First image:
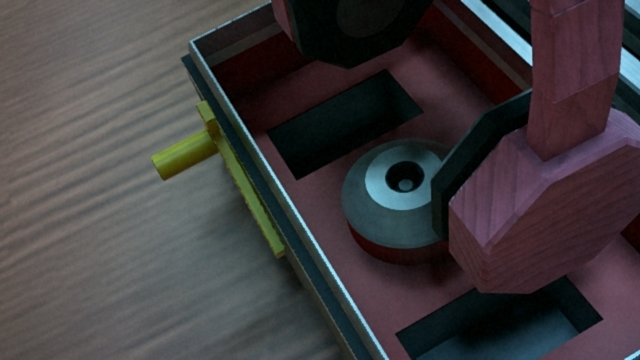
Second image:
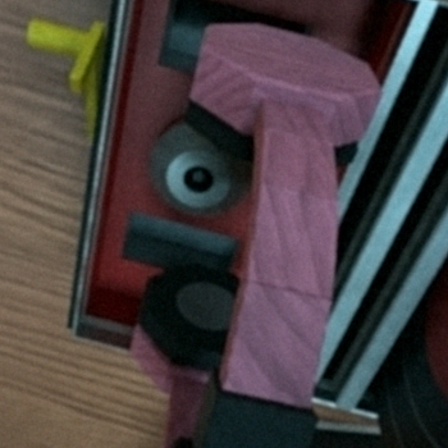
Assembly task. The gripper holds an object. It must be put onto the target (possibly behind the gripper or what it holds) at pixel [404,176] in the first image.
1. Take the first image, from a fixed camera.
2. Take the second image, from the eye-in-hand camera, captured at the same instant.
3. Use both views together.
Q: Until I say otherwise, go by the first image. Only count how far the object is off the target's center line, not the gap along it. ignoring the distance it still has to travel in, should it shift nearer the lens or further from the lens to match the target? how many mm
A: nearer the lens, 8.6 mm
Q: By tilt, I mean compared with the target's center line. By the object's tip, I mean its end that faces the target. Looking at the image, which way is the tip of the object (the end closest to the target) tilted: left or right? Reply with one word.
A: left
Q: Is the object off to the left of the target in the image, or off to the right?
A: It's off to the right.
